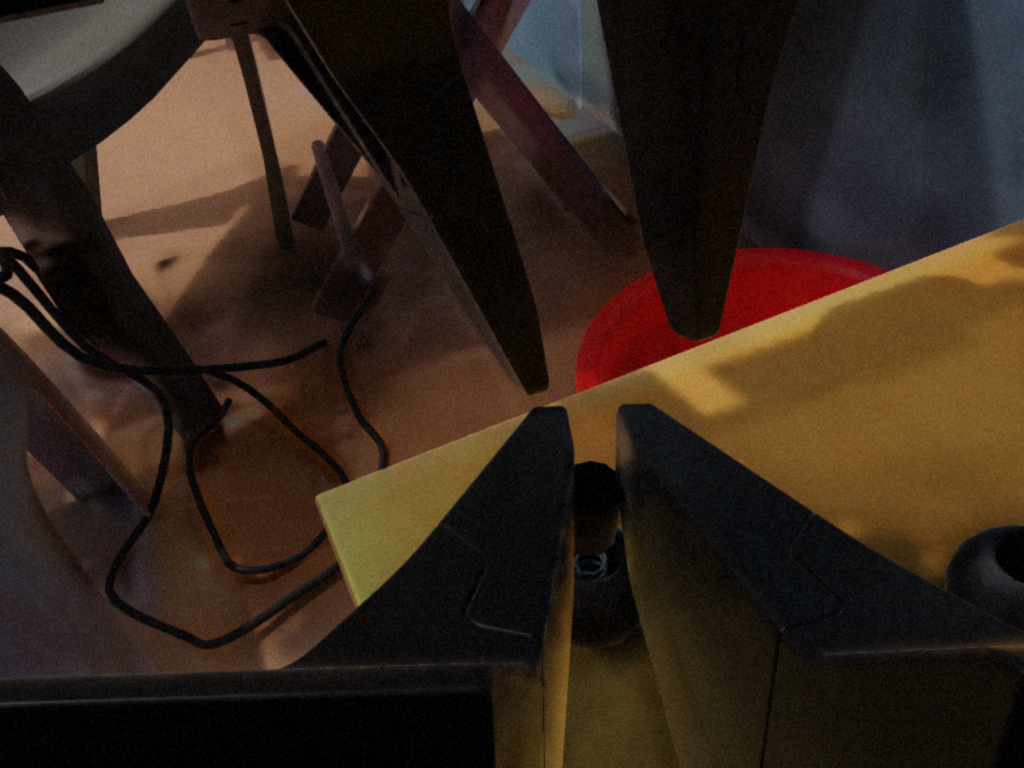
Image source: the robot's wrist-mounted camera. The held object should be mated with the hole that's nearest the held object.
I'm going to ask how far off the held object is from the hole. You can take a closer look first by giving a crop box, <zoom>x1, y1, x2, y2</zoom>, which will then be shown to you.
<zoom>510, 420, 720, 630</zoom>
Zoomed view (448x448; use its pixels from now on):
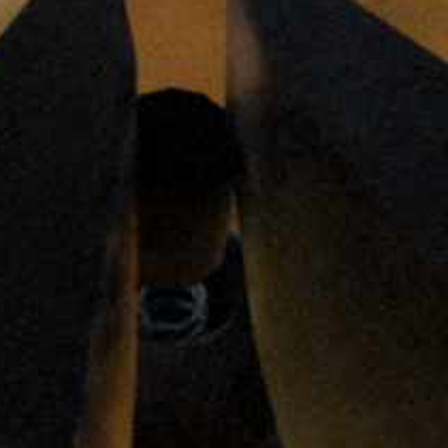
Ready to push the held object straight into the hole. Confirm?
Not yet. Swing the held object's top 4.3° left and 11.2° farther from the camera, pivoting on its leading end. Then guide it straight in.
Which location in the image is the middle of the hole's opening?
[171, 284]
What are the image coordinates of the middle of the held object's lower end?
[165, 239]
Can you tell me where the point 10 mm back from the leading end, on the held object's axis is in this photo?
[173, 161]
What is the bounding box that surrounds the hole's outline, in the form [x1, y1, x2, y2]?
[102, 230, 240, 342]
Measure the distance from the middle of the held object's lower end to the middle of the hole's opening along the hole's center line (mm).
5.2 mm
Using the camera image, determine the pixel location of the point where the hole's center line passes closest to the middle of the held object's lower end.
[168, 234]
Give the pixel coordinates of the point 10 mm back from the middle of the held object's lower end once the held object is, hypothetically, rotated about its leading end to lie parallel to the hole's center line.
[159, 135]
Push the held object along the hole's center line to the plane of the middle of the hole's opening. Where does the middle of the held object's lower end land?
[169, 289]
